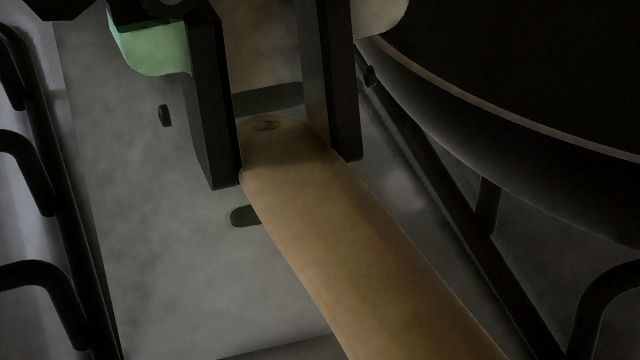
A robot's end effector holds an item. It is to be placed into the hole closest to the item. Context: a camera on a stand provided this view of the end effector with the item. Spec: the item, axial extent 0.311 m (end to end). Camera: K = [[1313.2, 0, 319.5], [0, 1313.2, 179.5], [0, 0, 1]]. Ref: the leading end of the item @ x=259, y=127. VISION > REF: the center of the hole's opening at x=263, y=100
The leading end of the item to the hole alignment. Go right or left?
right

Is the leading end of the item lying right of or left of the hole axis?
left

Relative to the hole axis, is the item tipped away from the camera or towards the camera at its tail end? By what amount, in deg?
20° towards

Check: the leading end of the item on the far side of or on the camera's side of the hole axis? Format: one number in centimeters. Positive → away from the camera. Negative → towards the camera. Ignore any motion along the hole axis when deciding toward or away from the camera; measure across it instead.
0.12

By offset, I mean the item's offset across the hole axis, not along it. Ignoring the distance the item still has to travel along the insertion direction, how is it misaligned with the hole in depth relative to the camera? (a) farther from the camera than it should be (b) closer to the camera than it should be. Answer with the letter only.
a
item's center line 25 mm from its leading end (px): x=283, y=158
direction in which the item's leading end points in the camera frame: [-0.24, -0.29, 0.93]
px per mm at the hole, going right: 4.5
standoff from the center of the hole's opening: 0.69 cm
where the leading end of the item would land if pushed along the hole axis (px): x=252, y=109
